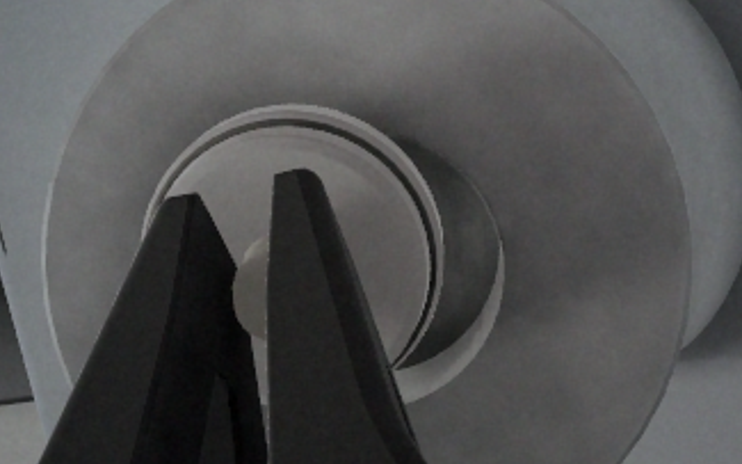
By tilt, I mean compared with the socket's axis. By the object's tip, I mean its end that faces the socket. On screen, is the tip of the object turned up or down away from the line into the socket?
up

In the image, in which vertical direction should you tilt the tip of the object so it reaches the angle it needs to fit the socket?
Down

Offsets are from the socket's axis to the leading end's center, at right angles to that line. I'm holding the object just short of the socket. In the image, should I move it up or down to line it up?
down

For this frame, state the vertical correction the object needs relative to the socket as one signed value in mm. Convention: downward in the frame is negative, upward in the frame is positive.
-4 mm

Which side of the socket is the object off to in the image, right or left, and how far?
Left, 6 mm
